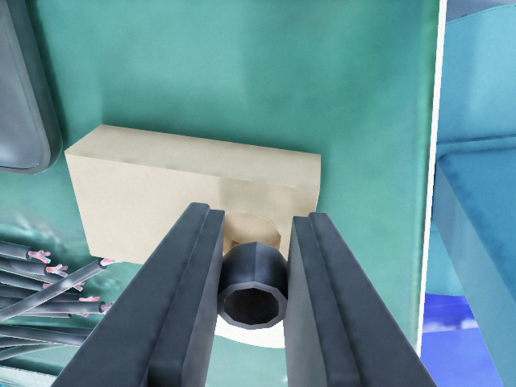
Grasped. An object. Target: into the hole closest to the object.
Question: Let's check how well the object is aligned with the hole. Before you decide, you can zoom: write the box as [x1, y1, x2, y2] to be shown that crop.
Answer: [180, 160, 350, 330]
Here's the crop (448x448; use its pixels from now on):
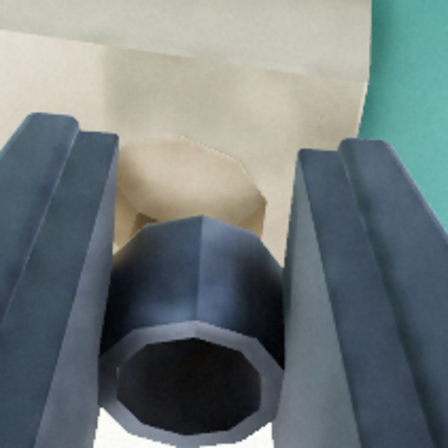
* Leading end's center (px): [195, 281]
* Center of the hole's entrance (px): [177, 209]
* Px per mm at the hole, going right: 10.6
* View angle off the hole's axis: 42 degrees
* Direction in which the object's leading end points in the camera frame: [0.03, -0.56, 0.83]
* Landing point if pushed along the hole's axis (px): [216, 193]
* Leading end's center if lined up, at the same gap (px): [153, 297]

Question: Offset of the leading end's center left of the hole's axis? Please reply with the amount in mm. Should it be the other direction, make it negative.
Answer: -3.1

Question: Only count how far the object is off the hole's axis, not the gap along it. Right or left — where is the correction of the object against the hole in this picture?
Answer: Left

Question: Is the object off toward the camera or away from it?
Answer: toward

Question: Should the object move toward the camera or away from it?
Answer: away
